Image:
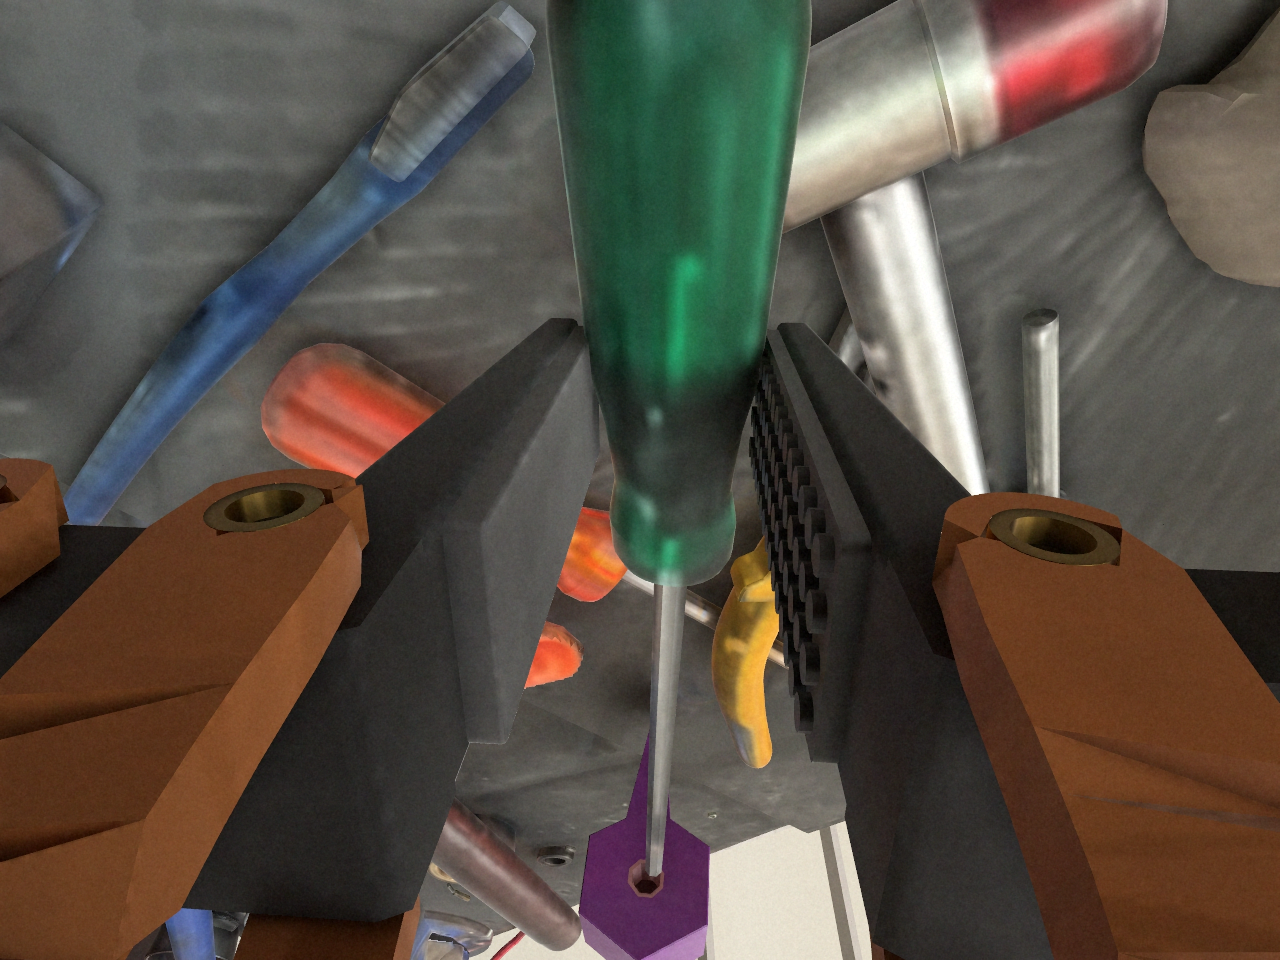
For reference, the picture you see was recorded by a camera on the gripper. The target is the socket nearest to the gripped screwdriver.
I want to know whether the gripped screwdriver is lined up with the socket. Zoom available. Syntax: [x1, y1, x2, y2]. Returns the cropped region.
[610, 810, 750, 950]
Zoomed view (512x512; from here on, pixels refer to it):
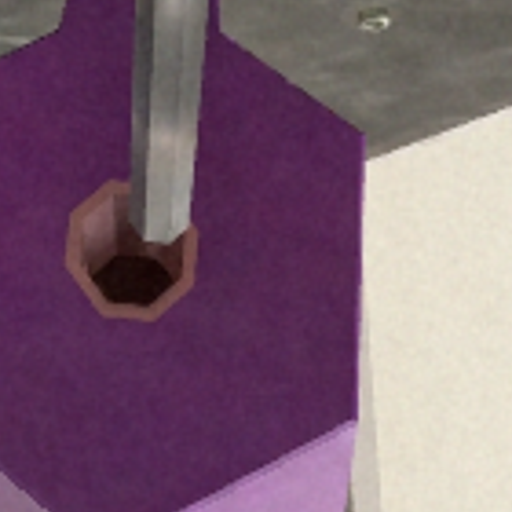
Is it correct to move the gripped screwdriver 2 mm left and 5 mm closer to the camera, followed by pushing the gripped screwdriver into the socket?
Not yet. That move goes the wrong way. Swing the gripped screwdriver's rear end 3 deg closer to the camera, pivoting on its leading end. Move the gripped screwdriver 2 mm left and 5 mm farther from the camera. Then push it straight in.
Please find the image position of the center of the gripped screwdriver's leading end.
(159, 214)
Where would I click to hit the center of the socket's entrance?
(131, 248)
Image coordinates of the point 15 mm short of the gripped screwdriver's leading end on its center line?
(160, 132)
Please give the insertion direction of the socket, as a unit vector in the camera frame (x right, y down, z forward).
[0.02, 0.73, 0.69]
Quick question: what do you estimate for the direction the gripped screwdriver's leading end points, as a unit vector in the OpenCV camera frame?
[0.01, 0.77, 0.64]
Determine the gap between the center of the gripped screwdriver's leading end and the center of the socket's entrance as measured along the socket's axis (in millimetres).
22
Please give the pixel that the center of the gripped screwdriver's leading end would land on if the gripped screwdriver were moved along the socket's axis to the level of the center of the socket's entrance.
(161, 307)
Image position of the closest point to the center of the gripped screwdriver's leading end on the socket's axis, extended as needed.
(128, 153)
